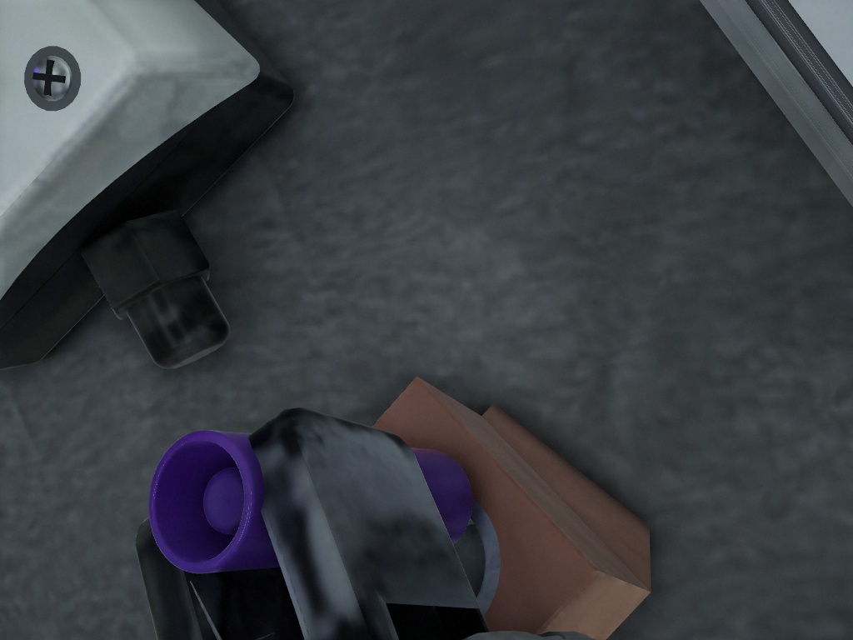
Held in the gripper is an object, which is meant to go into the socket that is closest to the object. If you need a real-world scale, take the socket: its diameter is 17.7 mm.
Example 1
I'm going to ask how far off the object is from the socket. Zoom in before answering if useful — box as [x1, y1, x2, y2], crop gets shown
[140, 170, 610, 640]
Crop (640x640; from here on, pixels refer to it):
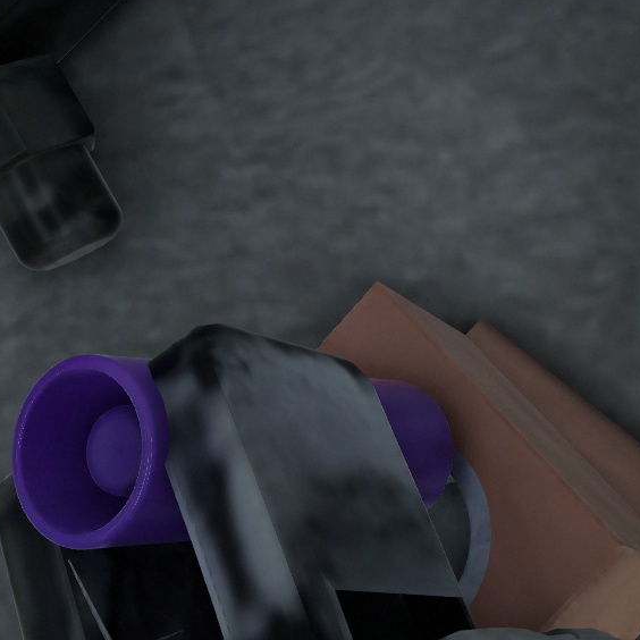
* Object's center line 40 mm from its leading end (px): [122, 451]
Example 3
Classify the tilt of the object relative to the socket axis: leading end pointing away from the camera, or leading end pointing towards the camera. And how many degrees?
Away, 1.9°
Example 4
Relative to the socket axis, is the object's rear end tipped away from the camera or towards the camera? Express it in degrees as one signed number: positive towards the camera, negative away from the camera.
1.9
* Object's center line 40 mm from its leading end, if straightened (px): [139, 349]
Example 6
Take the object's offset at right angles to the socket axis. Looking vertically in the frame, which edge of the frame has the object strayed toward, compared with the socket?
The top edge
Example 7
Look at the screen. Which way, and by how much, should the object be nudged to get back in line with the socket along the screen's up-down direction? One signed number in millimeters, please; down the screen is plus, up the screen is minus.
+8.1 mm
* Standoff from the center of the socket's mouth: 2.3 mm
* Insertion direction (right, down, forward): [0.48, 0.35, 0.80]
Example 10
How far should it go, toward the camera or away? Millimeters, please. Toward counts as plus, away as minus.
+1.7 mm
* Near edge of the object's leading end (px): [452, 470]
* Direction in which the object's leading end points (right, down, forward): [0.50, 0.16, 0.85]
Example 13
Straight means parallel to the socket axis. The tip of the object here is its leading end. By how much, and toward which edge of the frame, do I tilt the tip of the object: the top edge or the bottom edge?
10.8° toward the bottom edge
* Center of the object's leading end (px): [391, 451]
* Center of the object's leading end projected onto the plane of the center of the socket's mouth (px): [402, 455]
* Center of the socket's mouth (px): [390, 537]
